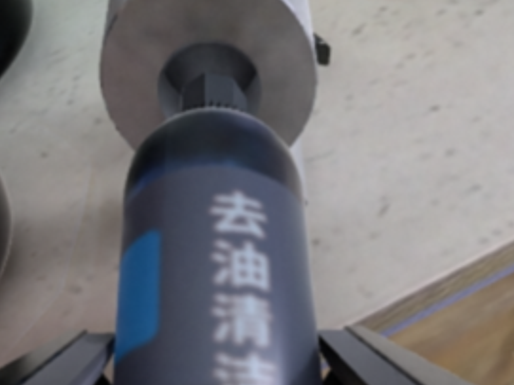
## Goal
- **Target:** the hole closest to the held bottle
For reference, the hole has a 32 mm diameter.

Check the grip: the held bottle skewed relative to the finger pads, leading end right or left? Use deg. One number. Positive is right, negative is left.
0

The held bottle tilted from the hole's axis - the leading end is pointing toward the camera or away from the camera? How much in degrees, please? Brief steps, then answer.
Leading end at (212, 104)
50 mm back along its center line: (214, 241)
If it were straight, that would be at (213, 228)
The difference has a component of 13.7 px away from the camera
At about 2.75 px/mm, that's 13.7 / 2.75 = 5.0 mm
Its rear end leans asin(5.0 / 50) = 6° that way, so its leading end points toward the camera
Final answer: 6° toward

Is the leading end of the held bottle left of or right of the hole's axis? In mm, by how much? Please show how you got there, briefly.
Leading end at (212, 104), hole at (209, 95)
Gap along the axis ≈ 4.8 mm
Pushed straight in, it lands at (212, 94)
Its miss has a component of 2.7 px right
Scale that way ≈ 3.26 px/mm
Offset = 2.7 / 3.26 = 0.8 mm
Final answer: 0.8 mm right
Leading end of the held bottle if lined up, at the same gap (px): (209, 105)
